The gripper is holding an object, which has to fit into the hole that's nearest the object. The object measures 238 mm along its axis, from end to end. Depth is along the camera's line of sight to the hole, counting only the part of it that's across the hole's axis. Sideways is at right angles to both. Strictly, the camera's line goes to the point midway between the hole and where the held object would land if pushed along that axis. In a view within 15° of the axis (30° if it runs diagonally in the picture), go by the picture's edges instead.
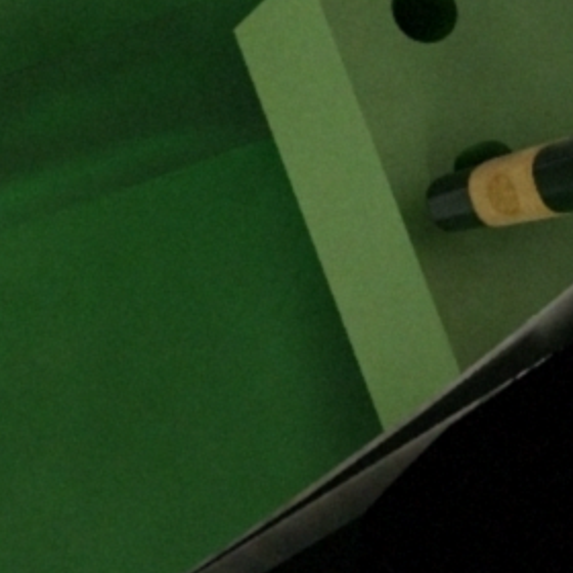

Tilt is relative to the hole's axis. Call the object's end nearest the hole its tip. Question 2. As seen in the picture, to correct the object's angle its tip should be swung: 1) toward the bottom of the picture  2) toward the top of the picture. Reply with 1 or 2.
1
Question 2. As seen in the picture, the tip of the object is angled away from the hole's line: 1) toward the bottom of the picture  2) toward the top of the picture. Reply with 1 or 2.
2
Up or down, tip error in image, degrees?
Up 4°
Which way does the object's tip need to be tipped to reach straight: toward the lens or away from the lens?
Toward the lens, by 8°.
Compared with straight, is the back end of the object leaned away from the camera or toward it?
Toward the camera
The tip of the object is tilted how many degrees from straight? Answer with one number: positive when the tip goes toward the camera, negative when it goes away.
-8°
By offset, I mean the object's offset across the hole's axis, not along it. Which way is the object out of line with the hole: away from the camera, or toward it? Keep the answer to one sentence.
It is out of line toward the camera.
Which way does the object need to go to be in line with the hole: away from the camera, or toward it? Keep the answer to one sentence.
It needs to go away from the camera.
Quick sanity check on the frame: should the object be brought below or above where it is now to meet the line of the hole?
Above
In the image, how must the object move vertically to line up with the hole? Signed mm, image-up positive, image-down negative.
+1.0 mm
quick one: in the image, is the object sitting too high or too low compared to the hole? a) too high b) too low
b
